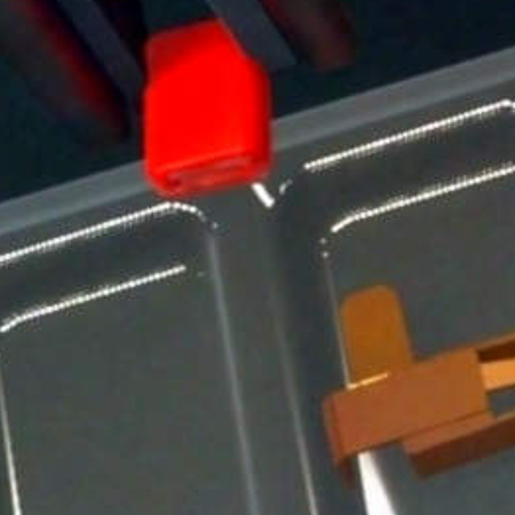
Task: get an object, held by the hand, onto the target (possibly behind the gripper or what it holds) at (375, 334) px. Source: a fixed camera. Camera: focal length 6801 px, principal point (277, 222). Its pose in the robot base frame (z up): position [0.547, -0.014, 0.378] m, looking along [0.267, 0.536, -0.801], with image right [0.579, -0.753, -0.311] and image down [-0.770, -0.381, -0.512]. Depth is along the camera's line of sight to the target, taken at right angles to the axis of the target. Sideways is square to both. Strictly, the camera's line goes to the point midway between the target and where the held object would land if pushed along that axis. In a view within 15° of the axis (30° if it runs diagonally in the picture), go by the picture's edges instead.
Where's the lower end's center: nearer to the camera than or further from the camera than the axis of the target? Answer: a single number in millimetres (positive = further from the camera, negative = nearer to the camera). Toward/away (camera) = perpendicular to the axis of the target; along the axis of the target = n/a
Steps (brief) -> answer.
Lower end at (218, 122), target at (375, 334)
Gap along the axis ≈ 27.2 mm
Pushed straight on, it lands at (342, 325)
Its miss has a component of 25.8 px further from the camera
Scale that way ≈ 11.6 px/mm
Offset = 25.8 / 11.6 = 2.2 mm
Answer: +2.2

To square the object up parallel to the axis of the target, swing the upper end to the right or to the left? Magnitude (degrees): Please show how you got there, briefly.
Lower end at (218, 122)
10 mm back along its center line: (167, 45)
If it were straight, that would be at (170, 42)
The difference has a component of 4.5 px to the left
At about 15.2 px/mm, that's 4.5 / 15.2 = 0.3 mm
Its upper end leans asin(0.3 / 10) = 2° that way, so its lower end points to the right
Answer: right, 2°

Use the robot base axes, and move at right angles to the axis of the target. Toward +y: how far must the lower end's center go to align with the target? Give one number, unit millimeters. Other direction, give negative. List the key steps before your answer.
Move to the right ≈ 1.7 mm, along [0.89, -0.45, 0.00]
Move further from the camera ≈ -2.2 mm, along [0.45, 0.89, 0.00]
y: 1.7 × -0.45 + -2.2 × 0.89 = -2.7 mm
Answer: -2.7

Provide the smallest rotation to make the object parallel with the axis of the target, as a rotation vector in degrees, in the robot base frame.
[0, 2, 0]

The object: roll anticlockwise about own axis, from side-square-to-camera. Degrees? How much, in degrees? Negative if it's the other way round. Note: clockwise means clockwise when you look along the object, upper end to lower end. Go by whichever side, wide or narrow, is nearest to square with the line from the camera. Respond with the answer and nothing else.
-26

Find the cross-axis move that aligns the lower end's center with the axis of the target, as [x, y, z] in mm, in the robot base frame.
[0.5, -2.7, 0.0]

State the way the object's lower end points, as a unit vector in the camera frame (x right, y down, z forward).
[0.33, 0.49, 0.81]
